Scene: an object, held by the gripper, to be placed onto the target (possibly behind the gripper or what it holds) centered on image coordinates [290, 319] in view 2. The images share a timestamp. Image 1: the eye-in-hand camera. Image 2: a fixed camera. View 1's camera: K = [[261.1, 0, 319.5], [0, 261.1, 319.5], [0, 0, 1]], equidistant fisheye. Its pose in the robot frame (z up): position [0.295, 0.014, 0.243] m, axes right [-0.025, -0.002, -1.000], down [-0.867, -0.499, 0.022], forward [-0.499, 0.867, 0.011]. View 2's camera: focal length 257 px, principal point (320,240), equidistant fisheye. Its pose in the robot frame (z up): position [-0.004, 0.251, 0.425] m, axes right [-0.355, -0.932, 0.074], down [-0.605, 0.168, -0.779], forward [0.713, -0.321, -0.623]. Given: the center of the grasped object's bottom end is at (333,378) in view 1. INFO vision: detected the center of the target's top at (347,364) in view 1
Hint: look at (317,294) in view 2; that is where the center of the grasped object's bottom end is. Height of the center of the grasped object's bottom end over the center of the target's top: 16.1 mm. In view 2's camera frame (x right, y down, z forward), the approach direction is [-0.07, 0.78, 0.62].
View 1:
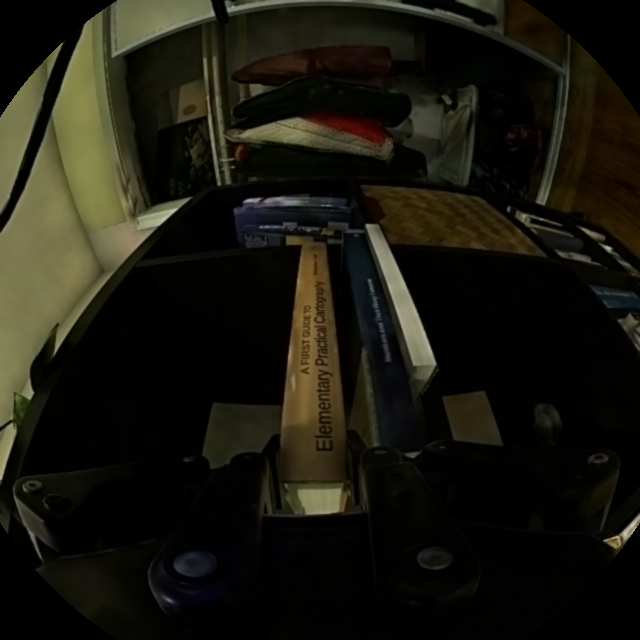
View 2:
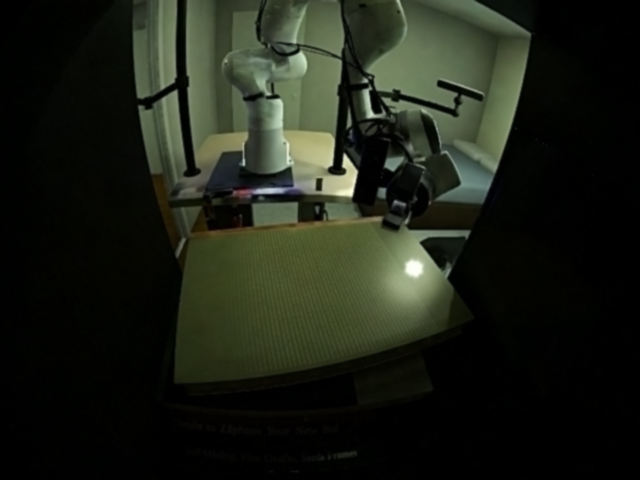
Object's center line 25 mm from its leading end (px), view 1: (304,379)
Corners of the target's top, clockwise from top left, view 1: (342,229), (375,456), (348,496), (338,335)
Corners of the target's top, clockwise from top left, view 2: (194,256), (383,254), (434,390), (154,400)
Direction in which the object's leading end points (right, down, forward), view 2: [-0.09, 0.77, 0.63]
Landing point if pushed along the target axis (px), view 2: (316,304)
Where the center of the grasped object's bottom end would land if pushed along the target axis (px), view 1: (351,378)

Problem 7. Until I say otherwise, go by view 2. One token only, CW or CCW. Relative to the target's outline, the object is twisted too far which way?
CCW

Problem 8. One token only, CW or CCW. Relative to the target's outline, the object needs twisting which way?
CW

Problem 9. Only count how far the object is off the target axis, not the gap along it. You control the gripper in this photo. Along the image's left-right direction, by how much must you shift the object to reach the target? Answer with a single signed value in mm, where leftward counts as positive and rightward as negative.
+24 mm

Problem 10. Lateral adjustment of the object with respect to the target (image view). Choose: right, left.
Left

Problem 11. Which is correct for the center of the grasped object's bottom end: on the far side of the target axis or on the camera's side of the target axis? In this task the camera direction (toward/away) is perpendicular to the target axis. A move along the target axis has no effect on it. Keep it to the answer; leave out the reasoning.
Far side

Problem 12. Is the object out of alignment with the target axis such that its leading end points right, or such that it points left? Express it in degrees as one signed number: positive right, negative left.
-1

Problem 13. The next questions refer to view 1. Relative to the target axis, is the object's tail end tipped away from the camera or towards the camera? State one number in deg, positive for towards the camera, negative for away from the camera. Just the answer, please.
0

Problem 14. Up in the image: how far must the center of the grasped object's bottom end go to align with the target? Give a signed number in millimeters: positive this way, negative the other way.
+13

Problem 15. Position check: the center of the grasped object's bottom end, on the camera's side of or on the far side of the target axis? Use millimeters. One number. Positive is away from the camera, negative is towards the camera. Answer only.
-28

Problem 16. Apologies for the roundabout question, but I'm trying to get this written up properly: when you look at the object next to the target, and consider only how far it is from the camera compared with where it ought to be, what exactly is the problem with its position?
It's too close to the camera
